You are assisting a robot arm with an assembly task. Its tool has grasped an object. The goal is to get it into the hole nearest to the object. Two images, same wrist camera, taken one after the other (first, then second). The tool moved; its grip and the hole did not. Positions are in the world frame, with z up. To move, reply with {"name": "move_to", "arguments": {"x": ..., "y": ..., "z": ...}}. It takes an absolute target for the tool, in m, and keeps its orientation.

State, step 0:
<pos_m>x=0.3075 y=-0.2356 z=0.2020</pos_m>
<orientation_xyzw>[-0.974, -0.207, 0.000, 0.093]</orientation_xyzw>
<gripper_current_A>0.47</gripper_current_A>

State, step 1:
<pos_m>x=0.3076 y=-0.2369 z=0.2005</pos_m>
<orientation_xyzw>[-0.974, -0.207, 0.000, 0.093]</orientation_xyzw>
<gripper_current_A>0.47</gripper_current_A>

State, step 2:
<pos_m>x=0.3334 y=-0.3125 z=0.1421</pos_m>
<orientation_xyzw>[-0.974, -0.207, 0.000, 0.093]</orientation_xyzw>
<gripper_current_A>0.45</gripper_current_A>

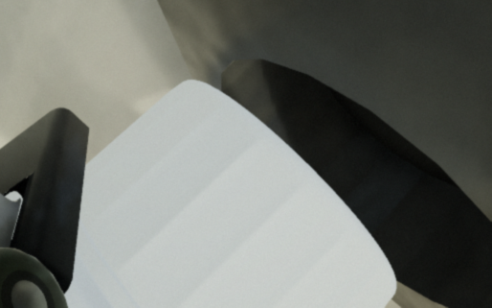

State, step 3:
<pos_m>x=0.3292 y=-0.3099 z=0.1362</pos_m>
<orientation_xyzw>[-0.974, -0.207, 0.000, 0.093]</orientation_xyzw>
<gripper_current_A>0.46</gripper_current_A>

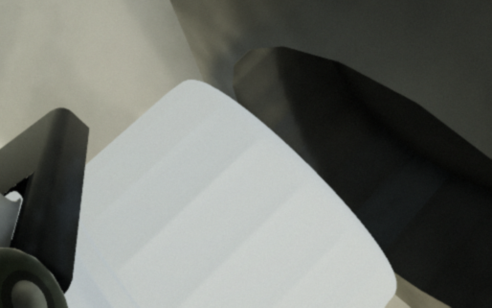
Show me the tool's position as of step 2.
x=0.3334 y=-0.3125 z=0.1421
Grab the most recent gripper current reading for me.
0.46 A
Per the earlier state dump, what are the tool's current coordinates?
x=0.3292 y=-0.3099 z=0.1362
